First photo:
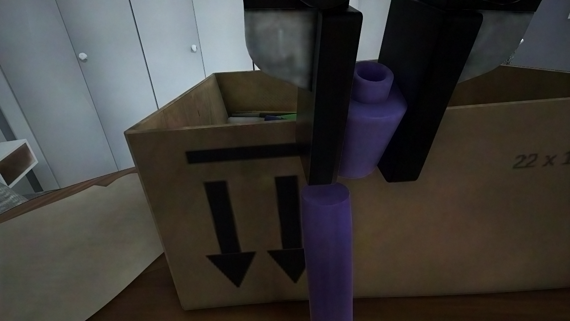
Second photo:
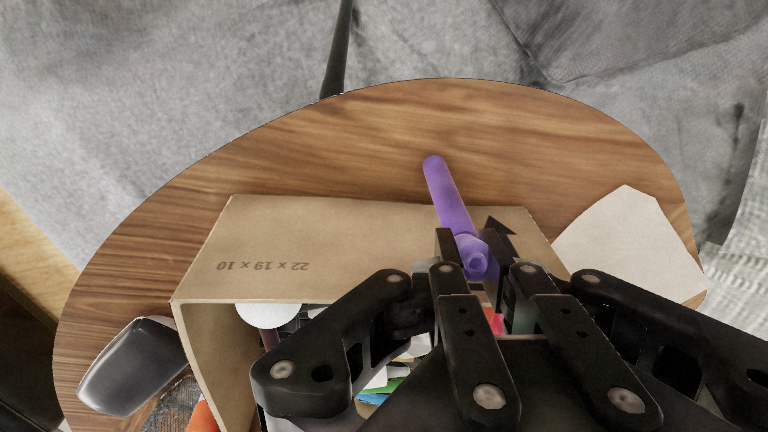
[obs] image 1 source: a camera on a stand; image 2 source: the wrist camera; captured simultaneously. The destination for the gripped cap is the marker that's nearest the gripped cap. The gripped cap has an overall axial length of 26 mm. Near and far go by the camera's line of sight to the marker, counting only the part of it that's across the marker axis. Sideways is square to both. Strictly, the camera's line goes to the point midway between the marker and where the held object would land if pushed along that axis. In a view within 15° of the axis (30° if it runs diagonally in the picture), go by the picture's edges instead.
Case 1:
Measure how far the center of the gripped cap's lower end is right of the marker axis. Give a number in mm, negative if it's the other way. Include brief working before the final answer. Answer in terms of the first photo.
Leading end at (347,156), marker at (324,191)
Gap along the axis ≈ 15.3 mm
Pushed straight on, it lands at (346,204)
Its miss has a component of 21.7 px right
Scale that way ≈ 3.32 px/mm
Offset = 21.7 / 3.32 = 6.5 mm
Answer: 6.5
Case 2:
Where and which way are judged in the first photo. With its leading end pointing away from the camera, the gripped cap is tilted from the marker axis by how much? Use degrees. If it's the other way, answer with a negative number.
24
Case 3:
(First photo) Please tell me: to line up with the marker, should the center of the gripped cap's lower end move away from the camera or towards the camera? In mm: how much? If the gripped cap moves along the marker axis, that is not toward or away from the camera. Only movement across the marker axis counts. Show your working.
The first photo: leading end at (347,156), marker at (324,191)
The second photo: leading end at (463,249), marker at (463,242)
Let g be the gap along the axis, d the offset away from the first photo's camera, and s the offset to the right in the first photo
s ≈ 6.5 mm
In the first photo it looks 9.3 mm out along the axis: 0.86 g + 0.51 d - 0.02 s = 9.3
In the second photo it looks -1.2 mm across the axis (right is positive): -0.59 d - 0.81 s = -1.2
Solving: g = 15.1 mm, d = -6.9 mm
Answer: Away, 6.9 mm
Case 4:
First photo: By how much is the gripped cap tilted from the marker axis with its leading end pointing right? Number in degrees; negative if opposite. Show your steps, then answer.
Leading end at (347,156)
20 mm back along its center line: (365,95)
If it were straight, that would be at (348,80)
The difference has a component of 15.4 px right
At about 4.5 px/mm, that's 15.4 / 4.5 = 3.4 mm
Its tail end leans asin(3.4 / 20) = 10° that way, so its leading end points left
Answer: -10
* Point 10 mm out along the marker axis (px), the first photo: (324,163)
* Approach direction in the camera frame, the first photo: [0.08, 0.91, 0.41]
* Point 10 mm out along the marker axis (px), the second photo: (468,255)
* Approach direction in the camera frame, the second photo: [-0.04, -0.57, 0.82]
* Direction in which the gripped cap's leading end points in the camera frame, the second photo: [0.03, -0.16, 0.99]
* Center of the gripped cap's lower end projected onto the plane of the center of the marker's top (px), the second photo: (457,230)
